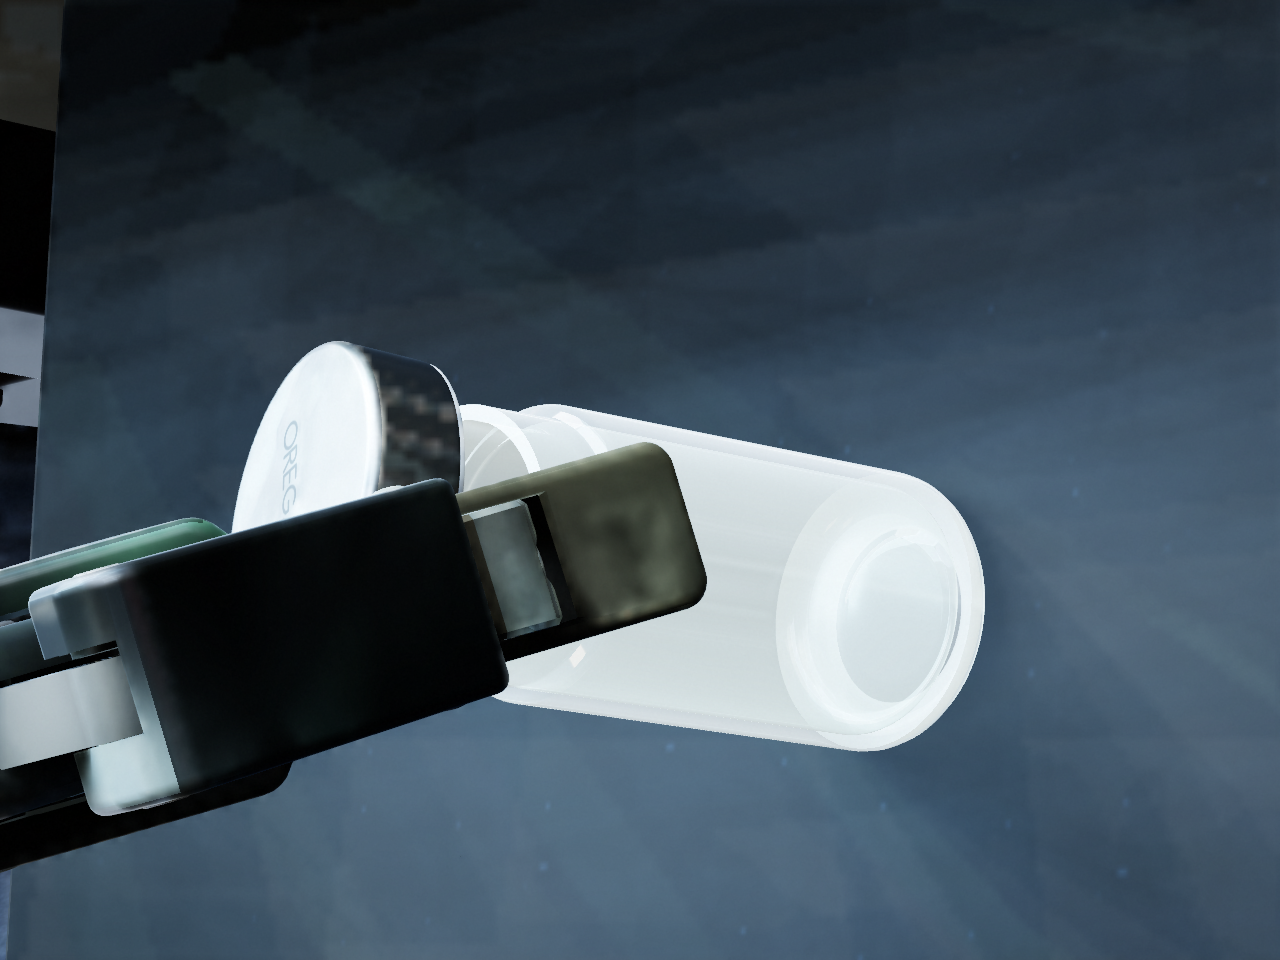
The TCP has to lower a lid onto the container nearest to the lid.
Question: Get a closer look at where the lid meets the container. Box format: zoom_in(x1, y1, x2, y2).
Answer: zoom_in(250, 130, 990, 870)
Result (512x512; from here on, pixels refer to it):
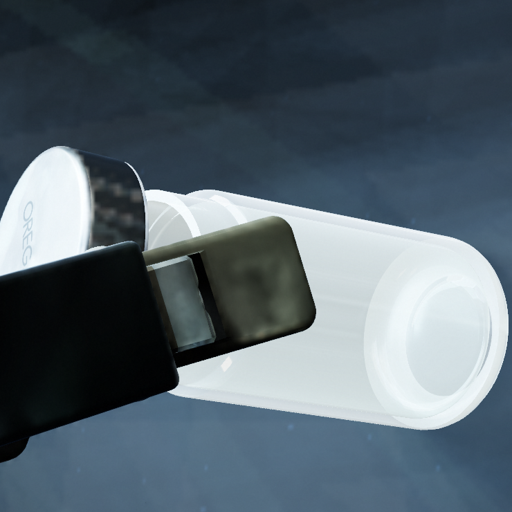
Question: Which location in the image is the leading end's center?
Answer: [96, 272]
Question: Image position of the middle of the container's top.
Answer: [142, 283]
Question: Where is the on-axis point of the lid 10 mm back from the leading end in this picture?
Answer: [49, 261]
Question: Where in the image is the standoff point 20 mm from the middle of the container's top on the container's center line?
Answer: [64, 271]
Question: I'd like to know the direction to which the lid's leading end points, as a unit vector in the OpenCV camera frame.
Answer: [0.87, 0.21, 0.45]
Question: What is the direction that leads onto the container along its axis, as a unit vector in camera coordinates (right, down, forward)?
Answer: [0.74, 0.13, 0.66]
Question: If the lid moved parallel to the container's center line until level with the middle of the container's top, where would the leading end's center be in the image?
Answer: [197, 289]
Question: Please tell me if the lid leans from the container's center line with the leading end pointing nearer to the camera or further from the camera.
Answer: nearer
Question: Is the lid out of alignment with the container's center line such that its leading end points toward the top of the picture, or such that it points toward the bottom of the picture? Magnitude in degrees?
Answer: down, 3°
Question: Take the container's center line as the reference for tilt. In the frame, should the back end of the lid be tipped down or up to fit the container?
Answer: down
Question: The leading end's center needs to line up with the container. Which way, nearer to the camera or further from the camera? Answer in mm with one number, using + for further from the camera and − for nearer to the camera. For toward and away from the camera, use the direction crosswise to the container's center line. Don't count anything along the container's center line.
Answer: 17.3
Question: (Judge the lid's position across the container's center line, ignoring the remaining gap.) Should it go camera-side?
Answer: No.
